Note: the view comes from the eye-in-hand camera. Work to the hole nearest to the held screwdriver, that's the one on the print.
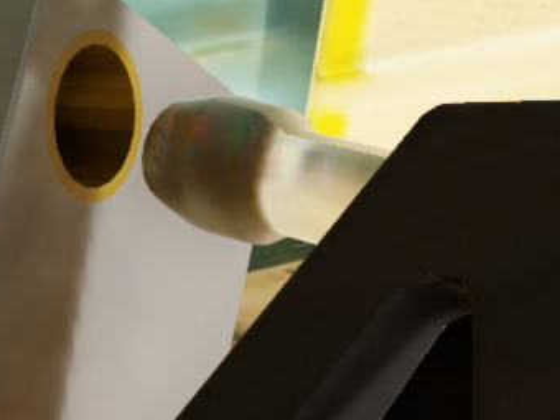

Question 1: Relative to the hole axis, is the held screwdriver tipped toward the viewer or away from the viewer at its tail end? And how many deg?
toward, 15.9°
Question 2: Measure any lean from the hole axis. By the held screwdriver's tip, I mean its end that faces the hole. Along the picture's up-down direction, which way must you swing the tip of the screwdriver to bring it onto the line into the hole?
Downward
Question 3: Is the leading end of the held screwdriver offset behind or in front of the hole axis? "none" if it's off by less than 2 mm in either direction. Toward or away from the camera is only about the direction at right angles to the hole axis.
none
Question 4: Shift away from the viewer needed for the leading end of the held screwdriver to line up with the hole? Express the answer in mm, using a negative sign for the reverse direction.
0
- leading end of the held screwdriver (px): (182, 153)
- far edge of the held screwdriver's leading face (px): (224, 156)
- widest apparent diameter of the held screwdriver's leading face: 117 px
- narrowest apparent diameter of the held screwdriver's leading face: 84 px
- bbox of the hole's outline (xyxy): [54, 43, 135, 187]
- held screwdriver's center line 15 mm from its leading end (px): (312, 187)
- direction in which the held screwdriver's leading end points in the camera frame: [-0.72, -0.21, 0.66]
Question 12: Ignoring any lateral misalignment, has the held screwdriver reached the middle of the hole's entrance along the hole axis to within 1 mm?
no
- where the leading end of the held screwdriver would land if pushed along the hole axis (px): (92, 147)
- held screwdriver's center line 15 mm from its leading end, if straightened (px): (344, 162)
